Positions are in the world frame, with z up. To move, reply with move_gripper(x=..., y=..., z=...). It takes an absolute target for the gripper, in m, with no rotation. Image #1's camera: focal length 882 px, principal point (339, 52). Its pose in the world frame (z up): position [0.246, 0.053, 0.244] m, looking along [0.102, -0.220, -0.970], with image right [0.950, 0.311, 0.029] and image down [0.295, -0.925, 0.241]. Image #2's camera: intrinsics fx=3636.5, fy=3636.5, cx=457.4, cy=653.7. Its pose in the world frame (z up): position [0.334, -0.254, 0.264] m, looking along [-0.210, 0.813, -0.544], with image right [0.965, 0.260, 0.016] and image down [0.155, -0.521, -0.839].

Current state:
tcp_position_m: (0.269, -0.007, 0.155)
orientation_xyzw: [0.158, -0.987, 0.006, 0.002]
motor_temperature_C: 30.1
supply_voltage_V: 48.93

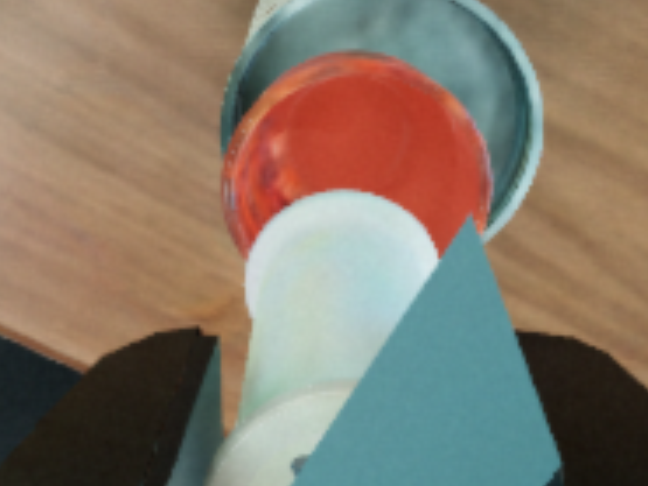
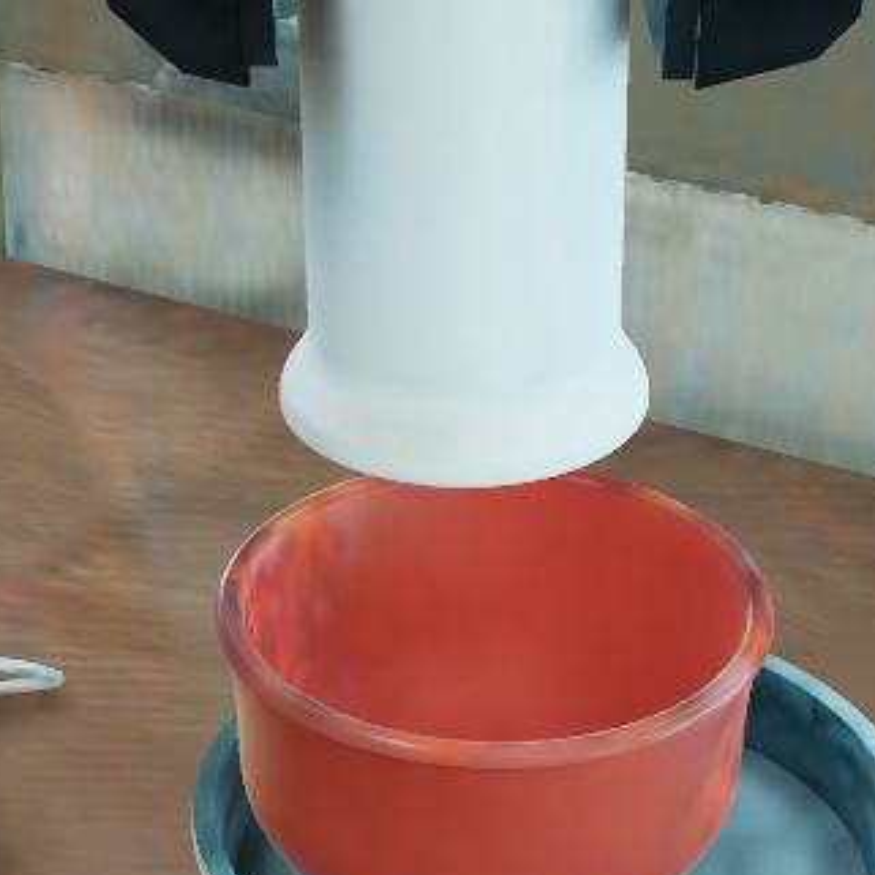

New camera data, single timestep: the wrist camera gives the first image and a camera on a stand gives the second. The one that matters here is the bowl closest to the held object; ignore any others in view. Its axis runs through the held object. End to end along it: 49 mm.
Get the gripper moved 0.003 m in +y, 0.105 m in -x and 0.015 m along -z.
move_gripper(x=0.164, y=-0.004, z=0.140)
